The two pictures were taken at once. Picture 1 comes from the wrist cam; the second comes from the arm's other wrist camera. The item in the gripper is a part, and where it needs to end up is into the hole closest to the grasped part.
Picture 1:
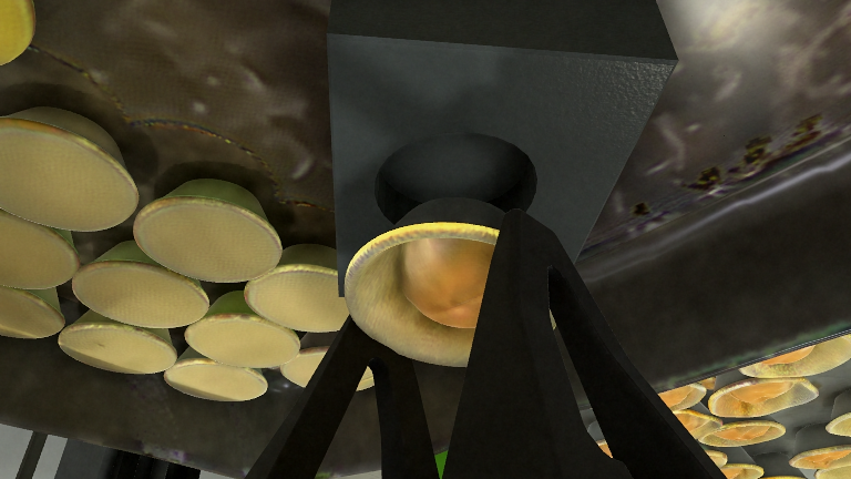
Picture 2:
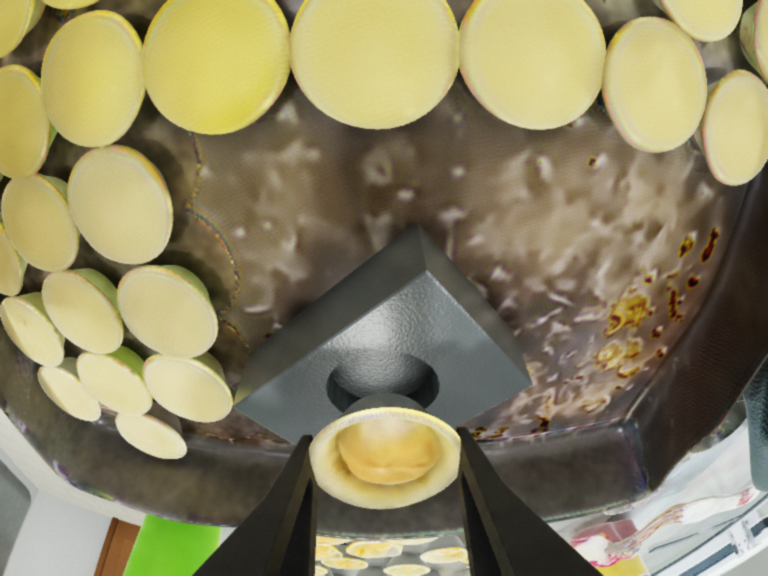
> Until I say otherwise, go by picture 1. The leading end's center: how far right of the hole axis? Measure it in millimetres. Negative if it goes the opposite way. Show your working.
Leading end at (459, 240), hole at (456, 192)
Gap along the axis ≈ 17.0 mm
Pushed straight in, it lands at (457, 191)
Its miss has a component of 0.8 px right
Scale that way ≈ 3.57 px/mm
Offset = 0.8 / 3.57 = 0.2 mm
Answer: 0.2
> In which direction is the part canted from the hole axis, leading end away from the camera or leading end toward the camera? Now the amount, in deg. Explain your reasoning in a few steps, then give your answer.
If it were straight, the part would be seen about 54° from end-on
It's seen about 47° from end-on
Its tail end leans 54 - 47 = 7° toward the camera, so its leading end points away from the camera
Answer: Away, 7°
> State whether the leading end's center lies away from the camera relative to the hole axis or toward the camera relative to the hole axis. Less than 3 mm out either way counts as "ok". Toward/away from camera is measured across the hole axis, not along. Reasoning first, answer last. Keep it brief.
Picture 1: leading end at (459, 240), hole at (456, 192)
Picture 2: leading end at (385, 423), hole at (382, 390)
Let g be the gap along the axis, d the offset away from picture 1's camera, and s the offset to the right in picture 1
s ≈ 0.2 mm
In picture 1 it looks 12.5 mm out along the axis: 0.76 g + 0.65 d = 12.5
In picture 2 it looks 0.6 mm across the axis (right is positive): -0.65 d + 0.76 s = 0.6
Solving: g = 17.0 mm, d = -0.7 mm
Answer: ok
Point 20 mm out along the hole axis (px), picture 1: (458, 250)
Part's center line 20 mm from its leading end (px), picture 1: (453, 300)
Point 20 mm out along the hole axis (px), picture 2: (383, 430)
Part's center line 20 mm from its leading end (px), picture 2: (386, 463)
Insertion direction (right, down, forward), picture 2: [-0.02, -0.57, 0.82]
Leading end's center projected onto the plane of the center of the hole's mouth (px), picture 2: (384, 390)
